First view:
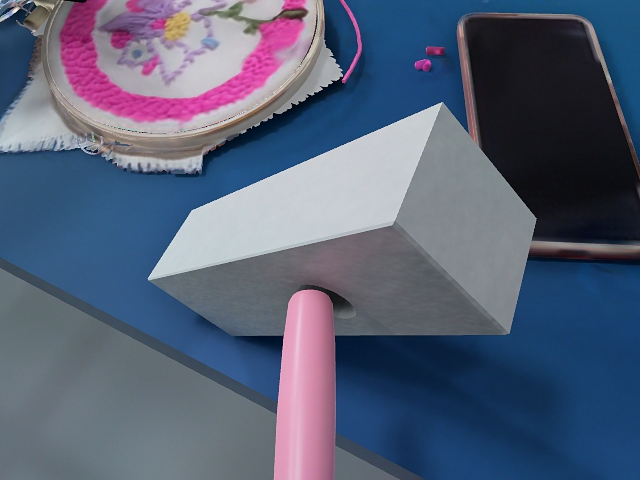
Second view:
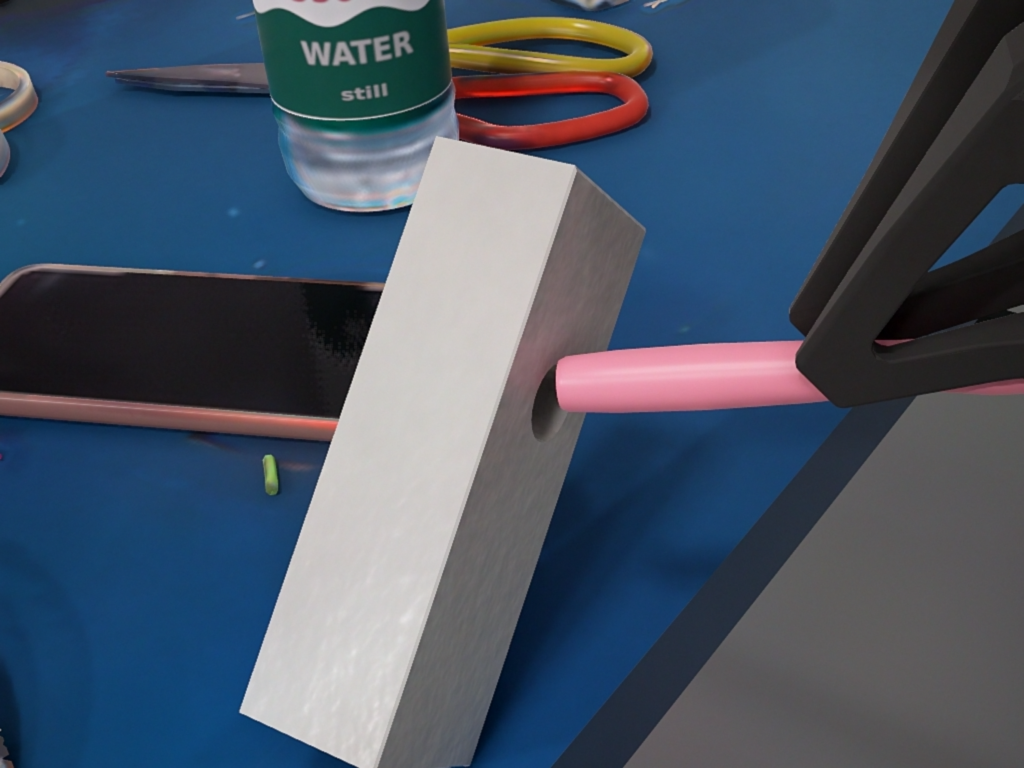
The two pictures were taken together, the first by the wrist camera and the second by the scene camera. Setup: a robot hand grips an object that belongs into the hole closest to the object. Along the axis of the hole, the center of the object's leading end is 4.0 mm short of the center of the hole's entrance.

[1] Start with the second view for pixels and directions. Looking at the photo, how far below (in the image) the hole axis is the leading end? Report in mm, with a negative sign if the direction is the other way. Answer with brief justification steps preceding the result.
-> Leading end at [561, 384], hole at [552, 402]
Gap along the axis ≈ 4.0 mm
Pushed straight in, it lands at [544, 379]
Its miss has a component of 19.6 px up in the image
Scale that way ≈ 4.67 px/mm
Offset = 19.6 / 4.67 = 4.2 mm
So: -4.2

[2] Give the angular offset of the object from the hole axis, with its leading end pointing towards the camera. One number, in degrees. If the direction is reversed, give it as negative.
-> 12

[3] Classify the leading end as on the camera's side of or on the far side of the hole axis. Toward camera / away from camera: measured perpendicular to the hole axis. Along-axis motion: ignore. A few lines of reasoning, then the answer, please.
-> The second view: leading end at [561, 384], hole at [552, 402]
The first view: leading end at [310, 300], hole at [325, 302]
Let g be the gap along the axis, d the offset away from the second view's camera, and s the offset downward in the second view
s ≈ -4.2 mm
In the second view it looks 0.7 mm out along the axis: 0.9 g + 0.43 d = 0.7
In the first view it looks -3.9 mm across the axis (right is positive): 0.87 d - 0.5 s = -3.9
Solving: g = 4.1 mm, d = -6.9 mm
So: Camera's side

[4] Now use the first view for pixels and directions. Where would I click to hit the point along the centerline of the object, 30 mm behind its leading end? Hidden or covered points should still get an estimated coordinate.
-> [306, 412]

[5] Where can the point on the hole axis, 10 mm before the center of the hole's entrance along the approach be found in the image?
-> [312, 333]

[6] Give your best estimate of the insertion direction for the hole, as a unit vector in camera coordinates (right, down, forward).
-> [0.38, -0.80, 0.47]

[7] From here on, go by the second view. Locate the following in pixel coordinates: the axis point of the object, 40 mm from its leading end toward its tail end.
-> [753, 374]

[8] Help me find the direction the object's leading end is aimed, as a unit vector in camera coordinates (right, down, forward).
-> [-0.97, 0.05, 0.24]

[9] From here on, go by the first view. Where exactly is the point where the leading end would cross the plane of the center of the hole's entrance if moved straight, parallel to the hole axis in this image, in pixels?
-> [316, 287]

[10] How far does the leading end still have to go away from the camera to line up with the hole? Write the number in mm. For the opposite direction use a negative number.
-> 7.0

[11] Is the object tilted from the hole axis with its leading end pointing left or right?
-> Left

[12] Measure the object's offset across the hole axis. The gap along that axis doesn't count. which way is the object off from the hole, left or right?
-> left

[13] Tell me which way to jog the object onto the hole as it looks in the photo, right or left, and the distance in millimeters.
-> Right, 4.0 millimeters
